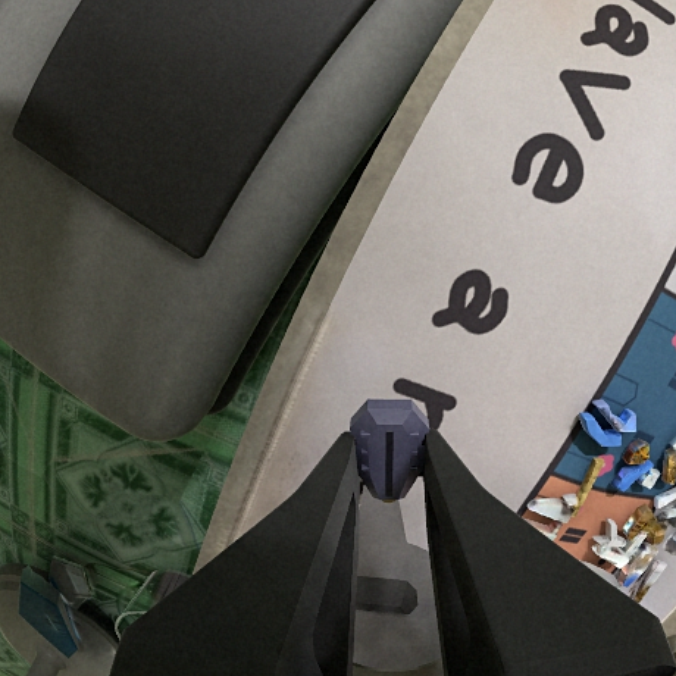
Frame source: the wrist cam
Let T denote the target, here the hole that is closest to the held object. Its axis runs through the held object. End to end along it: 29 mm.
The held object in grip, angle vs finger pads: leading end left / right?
Left
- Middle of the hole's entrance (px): [382, 594]
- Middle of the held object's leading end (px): [388, 496]
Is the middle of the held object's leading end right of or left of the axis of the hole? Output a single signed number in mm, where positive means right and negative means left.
-4
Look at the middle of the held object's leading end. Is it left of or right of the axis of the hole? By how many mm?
Left, 4 mm
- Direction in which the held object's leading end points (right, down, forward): [-0.05, 0.89, 0.45]
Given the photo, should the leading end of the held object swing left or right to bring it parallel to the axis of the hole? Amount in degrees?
Left, 7°
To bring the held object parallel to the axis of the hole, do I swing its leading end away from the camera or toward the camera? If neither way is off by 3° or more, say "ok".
Toward
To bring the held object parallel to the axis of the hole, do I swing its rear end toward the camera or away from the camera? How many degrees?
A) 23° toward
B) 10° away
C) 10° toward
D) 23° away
B
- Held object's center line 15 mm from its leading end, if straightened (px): [398, 446]
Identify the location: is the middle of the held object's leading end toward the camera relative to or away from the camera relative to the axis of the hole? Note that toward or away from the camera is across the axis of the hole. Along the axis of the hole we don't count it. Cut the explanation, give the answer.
Toward
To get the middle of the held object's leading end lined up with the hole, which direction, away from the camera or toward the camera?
Away
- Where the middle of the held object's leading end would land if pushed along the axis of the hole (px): [368, 605]
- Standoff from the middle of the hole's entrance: 43 mm
